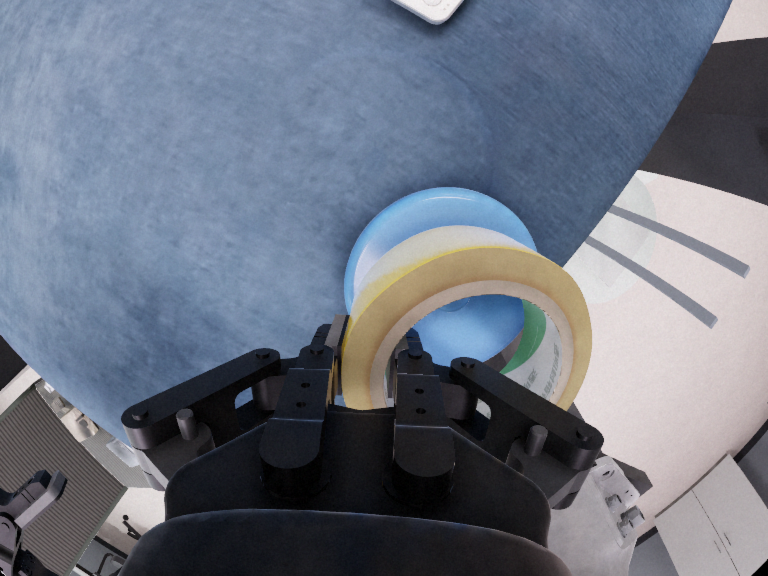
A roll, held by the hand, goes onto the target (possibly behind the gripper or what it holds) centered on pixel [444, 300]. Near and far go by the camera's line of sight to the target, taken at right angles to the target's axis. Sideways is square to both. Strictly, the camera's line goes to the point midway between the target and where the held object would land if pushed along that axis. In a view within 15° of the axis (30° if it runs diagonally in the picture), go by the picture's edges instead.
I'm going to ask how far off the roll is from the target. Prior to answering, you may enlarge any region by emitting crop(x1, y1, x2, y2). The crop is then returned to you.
crop(290, 140, 620, 470)
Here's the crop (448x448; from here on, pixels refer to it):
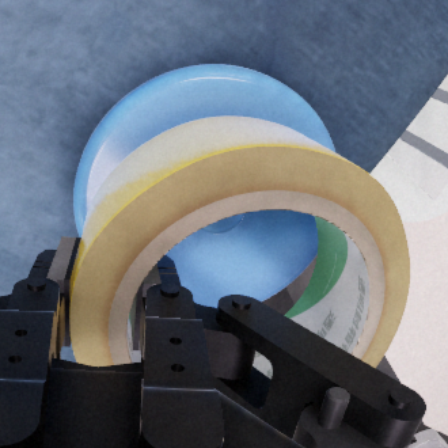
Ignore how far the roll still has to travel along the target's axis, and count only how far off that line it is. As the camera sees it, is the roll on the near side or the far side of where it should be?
the far side
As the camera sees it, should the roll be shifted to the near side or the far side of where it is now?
the near side
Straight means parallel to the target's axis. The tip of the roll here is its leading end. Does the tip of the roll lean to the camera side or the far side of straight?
It leans to the far side, by 3°.
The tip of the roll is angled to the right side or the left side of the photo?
It is angled to the left side.
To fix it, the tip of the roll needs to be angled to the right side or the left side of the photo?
It needs to be angled to the right side.
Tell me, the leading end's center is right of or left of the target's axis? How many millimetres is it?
Right, 0.5 mm
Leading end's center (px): x=223, y=256
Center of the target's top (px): x=209, y=217
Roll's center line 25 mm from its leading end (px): x=238, y=289
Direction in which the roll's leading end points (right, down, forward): [-0.01, -0.34, 0.94]
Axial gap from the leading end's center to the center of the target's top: 6.3 mm
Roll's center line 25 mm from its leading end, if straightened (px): x=236, y=293
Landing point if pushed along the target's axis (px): x=221, y=248
